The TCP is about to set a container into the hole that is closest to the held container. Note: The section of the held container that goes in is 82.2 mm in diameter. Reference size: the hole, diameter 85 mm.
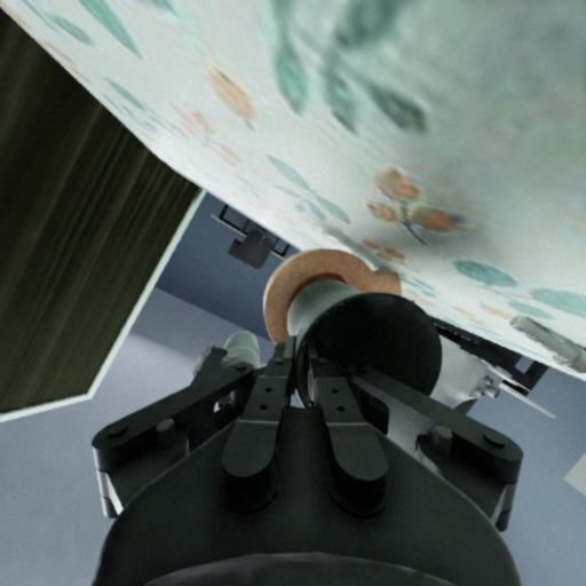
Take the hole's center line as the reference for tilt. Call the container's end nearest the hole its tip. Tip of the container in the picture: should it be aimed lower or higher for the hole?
higher
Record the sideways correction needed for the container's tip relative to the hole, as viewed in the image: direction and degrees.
Left, 3°
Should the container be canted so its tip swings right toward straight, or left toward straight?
Left
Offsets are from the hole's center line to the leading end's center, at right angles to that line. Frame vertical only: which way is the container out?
Toward the bottom
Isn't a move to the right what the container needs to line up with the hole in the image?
Yes
